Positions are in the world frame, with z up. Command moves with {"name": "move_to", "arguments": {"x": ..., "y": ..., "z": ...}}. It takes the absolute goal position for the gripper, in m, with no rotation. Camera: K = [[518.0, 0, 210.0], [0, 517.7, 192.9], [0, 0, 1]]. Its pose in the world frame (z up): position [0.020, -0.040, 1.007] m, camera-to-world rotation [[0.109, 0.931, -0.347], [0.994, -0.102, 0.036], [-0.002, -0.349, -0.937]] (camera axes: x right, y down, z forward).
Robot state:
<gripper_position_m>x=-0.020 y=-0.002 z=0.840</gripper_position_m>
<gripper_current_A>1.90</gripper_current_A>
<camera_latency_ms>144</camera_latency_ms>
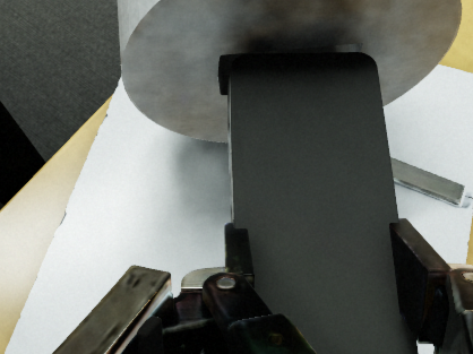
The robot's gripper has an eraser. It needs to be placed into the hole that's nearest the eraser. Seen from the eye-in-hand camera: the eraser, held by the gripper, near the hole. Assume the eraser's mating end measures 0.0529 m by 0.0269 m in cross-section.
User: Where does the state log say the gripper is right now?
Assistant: x=-0.020 y=-0.002 z=0.840

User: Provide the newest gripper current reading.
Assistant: 1.90 A
